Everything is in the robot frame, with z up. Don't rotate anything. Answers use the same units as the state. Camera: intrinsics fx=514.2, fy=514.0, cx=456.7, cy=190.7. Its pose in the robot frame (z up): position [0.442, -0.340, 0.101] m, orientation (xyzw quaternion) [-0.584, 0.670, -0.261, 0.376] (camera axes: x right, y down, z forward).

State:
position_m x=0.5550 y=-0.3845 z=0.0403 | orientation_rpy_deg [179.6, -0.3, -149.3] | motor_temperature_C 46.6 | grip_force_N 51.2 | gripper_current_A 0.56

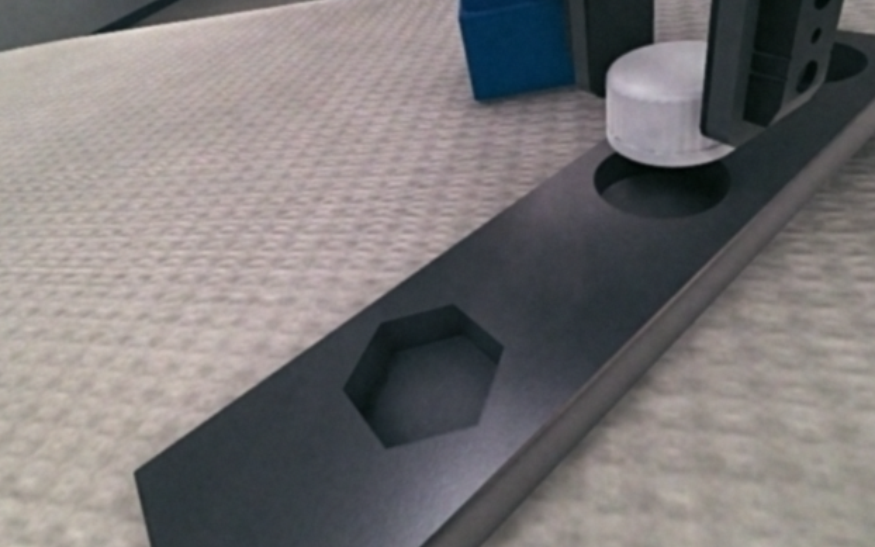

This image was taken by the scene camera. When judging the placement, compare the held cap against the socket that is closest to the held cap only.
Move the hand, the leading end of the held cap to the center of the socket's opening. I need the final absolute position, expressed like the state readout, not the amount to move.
x=0.5495 y=-0.3796 z=0.0308

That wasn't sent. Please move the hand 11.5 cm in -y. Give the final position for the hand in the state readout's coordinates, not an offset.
x=0.5550 y=-0.4995 z=0.0403
